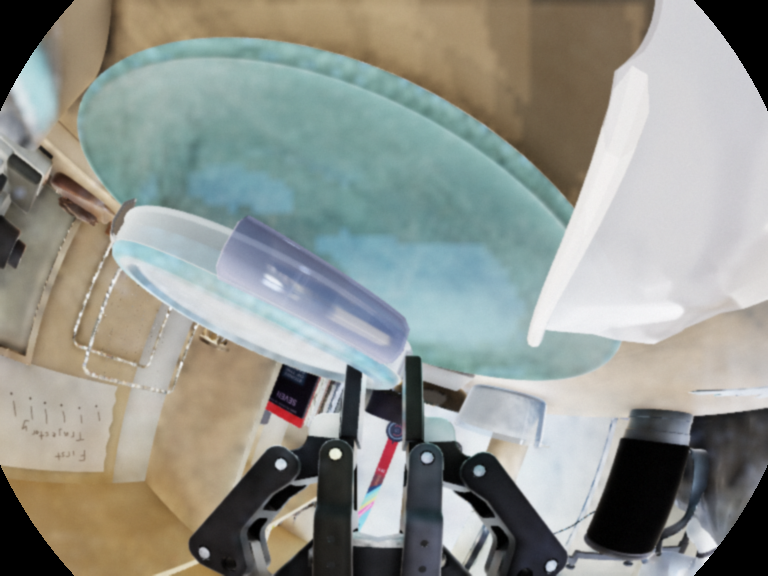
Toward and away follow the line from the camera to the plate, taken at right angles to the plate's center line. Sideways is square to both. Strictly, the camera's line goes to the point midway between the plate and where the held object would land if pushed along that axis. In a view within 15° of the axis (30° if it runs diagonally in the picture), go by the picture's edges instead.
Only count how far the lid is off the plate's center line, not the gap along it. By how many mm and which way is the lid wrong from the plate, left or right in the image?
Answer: 28.6 mm left

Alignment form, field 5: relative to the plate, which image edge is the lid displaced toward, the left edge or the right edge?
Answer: Left edge

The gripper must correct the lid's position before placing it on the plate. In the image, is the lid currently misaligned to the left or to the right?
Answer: To the left

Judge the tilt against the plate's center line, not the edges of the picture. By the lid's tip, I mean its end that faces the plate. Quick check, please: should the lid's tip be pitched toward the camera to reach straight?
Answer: Yes
